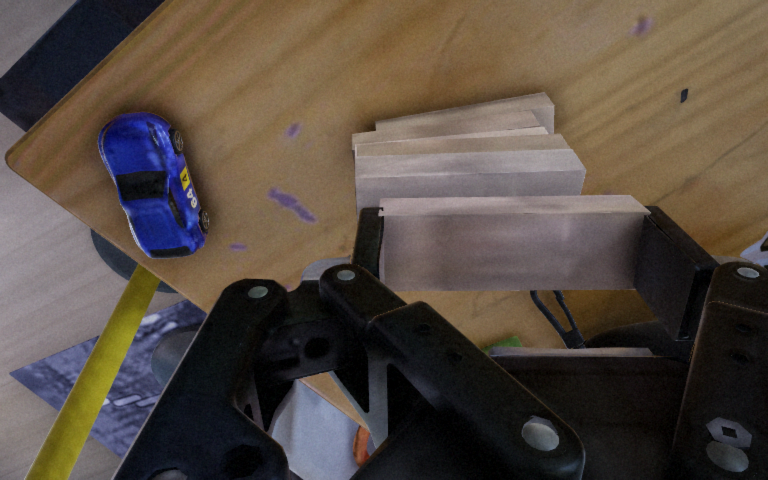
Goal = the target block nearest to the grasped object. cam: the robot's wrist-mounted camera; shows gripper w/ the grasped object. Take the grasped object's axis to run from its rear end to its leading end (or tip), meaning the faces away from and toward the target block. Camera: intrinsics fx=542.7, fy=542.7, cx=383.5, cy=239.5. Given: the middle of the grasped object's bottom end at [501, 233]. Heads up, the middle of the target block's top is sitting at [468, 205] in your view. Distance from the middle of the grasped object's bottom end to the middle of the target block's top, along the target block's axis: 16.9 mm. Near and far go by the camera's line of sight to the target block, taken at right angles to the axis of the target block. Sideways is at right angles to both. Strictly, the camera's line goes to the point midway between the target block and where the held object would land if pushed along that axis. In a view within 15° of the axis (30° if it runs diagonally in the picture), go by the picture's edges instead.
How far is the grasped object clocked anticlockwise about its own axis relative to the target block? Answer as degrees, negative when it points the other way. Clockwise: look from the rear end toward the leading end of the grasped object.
0.4
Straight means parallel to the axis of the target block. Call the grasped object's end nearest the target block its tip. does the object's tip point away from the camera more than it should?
yes
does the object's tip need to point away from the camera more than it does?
no
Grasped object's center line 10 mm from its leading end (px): [507, 246]
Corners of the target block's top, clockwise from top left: [353, 177], [587, 168], [572, 231], [356, 239]
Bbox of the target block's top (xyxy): [353, 168, 587, 239]
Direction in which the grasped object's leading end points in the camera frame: [0.02, -0.40, 0.92]
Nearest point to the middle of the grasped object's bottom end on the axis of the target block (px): [477, 235]
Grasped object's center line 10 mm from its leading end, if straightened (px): [509, 253]
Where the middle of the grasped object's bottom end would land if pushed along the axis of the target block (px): [490, 203]
